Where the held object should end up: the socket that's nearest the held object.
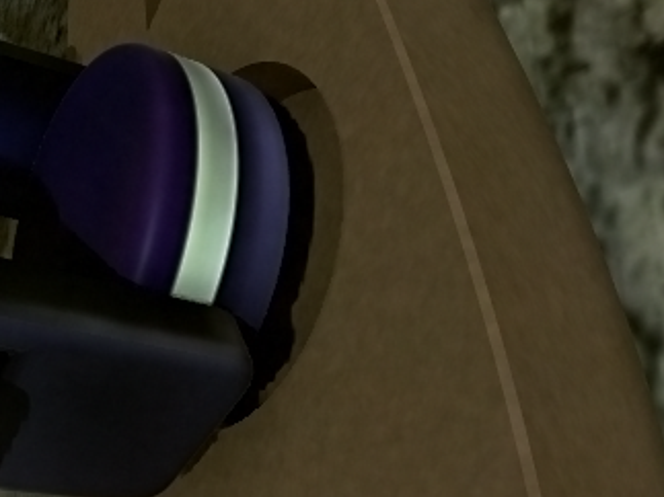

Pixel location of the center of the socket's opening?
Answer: [214, 242]
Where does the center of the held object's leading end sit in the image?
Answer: [182, 246]
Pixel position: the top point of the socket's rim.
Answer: [259, 62]
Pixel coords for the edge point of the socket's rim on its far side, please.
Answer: [138, 224]
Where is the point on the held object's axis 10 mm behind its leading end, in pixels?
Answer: [102, 227]
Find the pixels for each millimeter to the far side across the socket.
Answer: 4.7
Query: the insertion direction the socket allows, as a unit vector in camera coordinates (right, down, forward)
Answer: [0.85, 0.18, 0.50]
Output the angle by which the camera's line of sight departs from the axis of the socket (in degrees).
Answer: 60°
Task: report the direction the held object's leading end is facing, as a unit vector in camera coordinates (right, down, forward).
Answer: [0.85, 0.18, 0.50]
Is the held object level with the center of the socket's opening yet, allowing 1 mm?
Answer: Yes
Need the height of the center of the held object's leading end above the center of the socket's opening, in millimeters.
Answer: 0.6 mm
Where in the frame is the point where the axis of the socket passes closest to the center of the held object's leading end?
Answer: [210, 240]
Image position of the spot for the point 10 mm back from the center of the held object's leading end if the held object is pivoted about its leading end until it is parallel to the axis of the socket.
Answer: [102, 227]
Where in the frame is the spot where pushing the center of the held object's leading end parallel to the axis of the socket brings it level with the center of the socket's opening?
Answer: [186, 247]
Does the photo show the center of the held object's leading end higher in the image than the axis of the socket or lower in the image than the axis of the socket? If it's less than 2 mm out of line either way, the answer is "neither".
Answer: neither
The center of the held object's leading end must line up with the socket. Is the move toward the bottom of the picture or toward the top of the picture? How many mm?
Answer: Up, 1.3 mm
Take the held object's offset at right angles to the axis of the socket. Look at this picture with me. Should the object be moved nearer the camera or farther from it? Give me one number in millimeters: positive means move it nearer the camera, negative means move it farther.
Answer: +5.9 mm
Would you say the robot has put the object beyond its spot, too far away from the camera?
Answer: Yes
